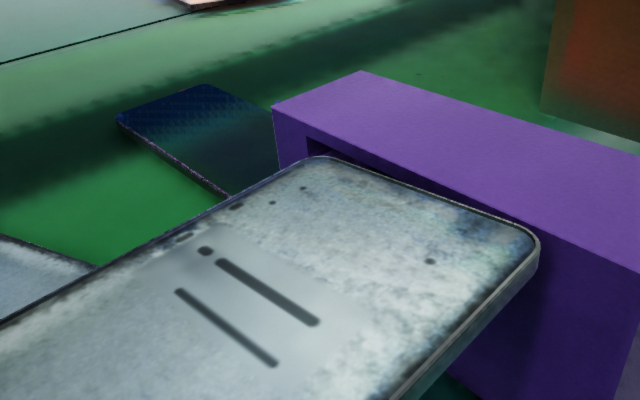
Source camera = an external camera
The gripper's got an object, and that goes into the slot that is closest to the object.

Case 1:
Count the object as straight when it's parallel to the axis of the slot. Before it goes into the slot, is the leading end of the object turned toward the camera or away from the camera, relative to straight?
away
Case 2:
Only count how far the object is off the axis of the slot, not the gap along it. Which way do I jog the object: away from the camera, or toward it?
away
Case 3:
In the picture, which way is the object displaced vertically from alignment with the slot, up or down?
Down
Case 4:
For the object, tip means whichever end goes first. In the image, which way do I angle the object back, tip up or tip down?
Tip down
